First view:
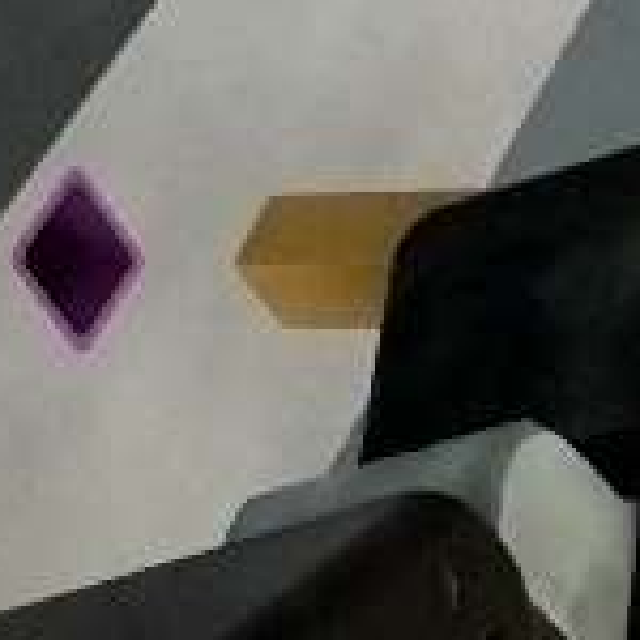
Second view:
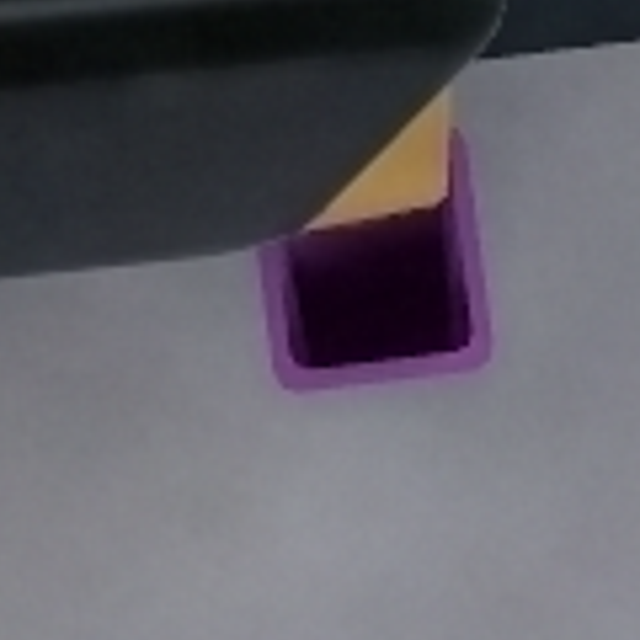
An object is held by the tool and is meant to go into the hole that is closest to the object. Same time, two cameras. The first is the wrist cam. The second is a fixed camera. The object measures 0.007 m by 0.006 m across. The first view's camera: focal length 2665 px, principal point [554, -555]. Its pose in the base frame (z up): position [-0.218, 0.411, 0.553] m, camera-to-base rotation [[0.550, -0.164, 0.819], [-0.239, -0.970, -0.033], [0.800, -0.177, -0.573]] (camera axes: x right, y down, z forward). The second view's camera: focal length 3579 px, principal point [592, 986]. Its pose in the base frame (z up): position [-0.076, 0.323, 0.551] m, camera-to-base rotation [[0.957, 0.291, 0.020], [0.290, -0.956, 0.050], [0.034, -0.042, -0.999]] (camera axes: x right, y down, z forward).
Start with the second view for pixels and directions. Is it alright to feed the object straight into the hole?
No. Turn the object 5° clockwise, as seen from its rear end. Then push it straight in.
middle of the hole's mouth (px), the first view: [78, 259]
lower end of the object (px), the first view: [279, 261]
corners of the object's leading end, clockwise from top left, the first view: [271, 191], [324, 257], [287, 331], [232, 265]
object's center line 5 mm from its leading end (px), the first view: [335, 260]
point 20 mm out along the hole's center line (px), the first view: [286, 258]
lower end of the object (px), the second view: [347, 121]
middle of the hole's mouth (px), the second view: [370, 258]
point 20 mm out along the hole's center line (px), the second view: [354, 118]
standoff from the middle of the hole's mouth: 19.6 mm
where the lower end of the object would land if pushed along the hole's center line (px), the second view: [363, 257]
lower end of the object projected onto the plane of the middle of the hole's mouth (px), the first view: [76, 261]
